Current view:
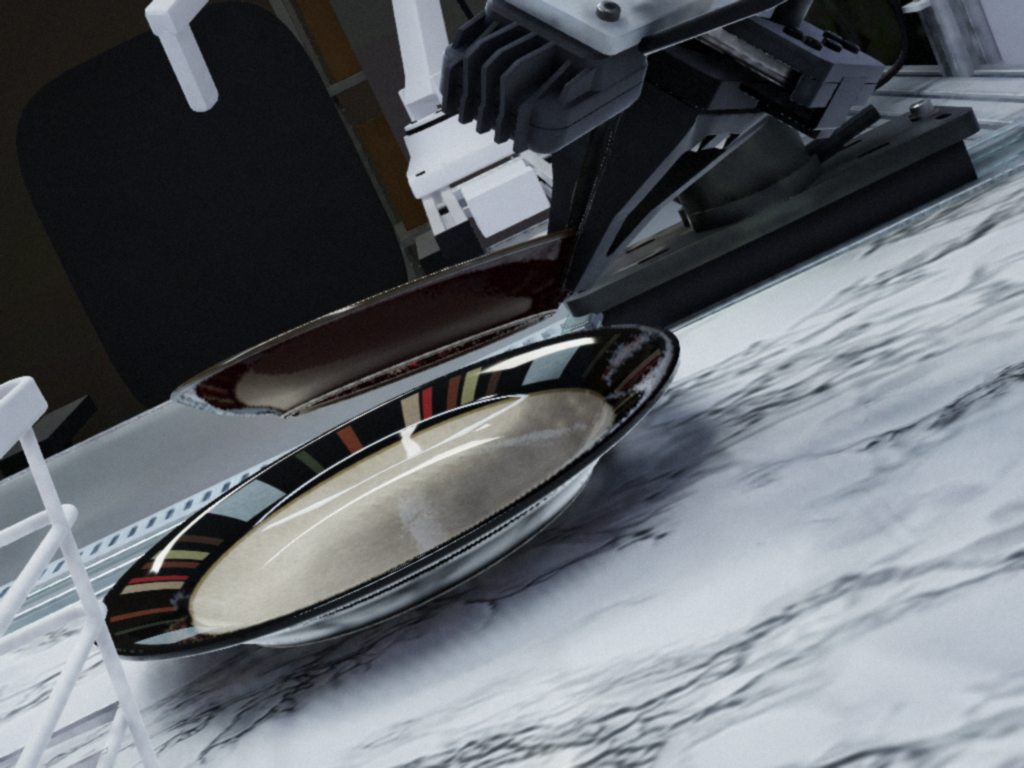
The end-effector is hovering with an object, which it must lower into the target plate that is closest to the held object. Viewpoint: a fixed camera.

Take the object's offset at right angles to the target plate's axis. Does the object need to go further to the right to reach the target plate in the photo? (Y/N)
N
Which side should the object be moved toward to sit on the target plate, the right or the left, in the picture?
left
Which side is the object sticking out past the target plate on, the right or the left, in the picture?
right
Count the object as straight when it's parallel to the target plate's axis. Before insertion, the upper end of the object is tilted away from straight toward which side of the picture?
Right
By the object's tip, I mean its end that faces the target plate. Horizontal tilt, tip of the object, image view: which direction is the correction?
Right
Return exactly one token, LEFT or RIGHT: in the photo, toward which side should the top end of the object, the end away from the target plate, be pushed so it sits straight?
LEFT
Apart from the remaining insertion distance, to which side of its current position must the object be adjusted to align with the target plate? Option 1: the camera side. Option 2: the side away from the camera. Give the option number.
2
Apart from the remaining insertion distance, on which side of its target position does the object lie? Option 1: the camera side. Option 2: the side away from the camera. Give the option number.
1
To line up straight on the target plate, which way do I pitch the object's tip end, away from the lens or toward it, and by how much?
Away from the lens, 13°
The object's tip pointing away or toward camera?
toward
